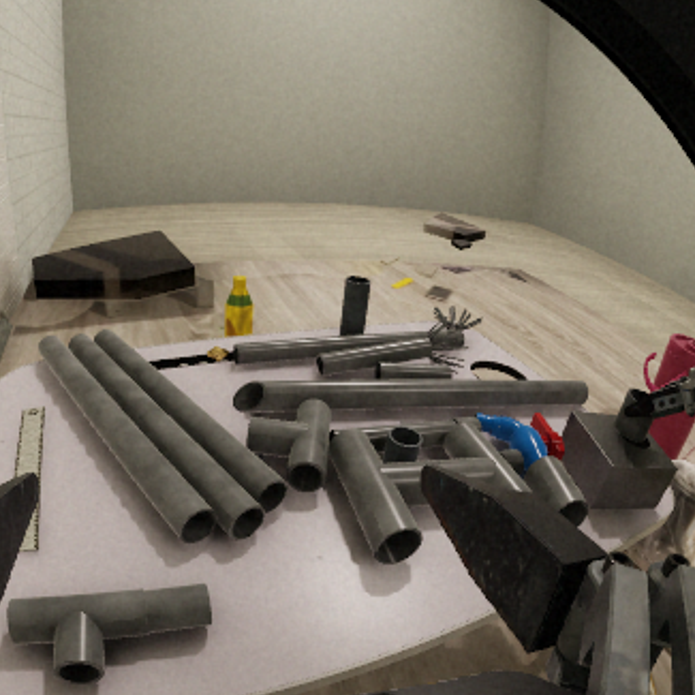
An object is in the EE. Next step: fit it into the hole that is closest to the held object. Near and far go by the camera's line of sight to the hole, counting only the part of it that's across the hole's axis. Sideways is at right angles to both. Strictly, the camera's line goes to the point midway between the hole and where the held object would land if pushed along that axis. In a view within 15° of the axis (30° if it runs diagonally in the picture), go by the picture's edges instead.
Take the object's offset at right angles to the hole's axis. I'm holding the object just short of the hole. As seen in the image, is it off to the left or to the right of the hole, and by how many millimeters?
To the left, 6.9 mm
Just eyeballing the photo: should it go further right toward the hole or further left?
It should go further right.
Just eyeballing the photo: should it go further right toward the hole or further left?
It should go further right.
